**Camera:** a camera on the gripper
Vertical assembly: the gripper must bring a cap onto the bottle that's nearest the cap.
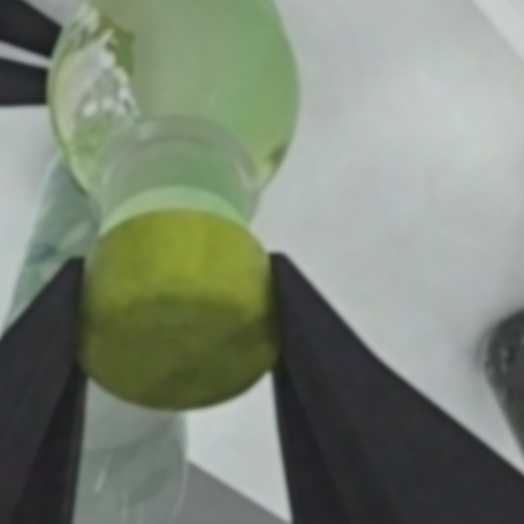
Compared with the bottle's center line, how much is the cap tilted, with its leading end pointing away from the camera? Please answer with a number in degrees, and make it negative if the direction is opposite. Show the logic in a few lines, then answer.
If it were straight, the cap would be seen about 44° from end-on
It's seen about 50° from end-on
Its rear end leans 50 - 44 = 6° away from the camera, so its leading end points toward the camera
Answer: -6
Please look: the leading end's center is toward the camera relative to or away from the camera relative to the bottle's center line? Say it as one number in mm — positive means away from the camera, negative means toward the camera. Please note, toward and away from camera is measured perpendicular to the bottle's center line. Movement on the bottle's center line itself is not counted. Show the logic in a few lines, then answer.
Leading end at (177, 277), bottle at (175, 250)
Gap along the axis ≈ 4.3 mm
Pushed straight on, it lands at (177, 258)
Its miss has a component of 8.1 px away from the camera
Scale that way ≈ 4.69 px/mm
Offset = 8.1 / 4.69 = 1.7 mm
Answer: 1.7
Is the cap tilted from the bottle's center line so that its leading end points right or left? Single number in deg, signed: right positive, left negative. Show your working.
Leading end at (177, 277)
10 mm back along its center line: (177, 332)
If it were straight, that would be at (178, 327)
The difference has a component of 1.1 px left
At about 6.78 px/mm, that's 1.1 / 6.78 = 0.2 mm
Its rear end leans asin(0.2 / 10) = 1° that way, so its leading end points right
Answer: 1
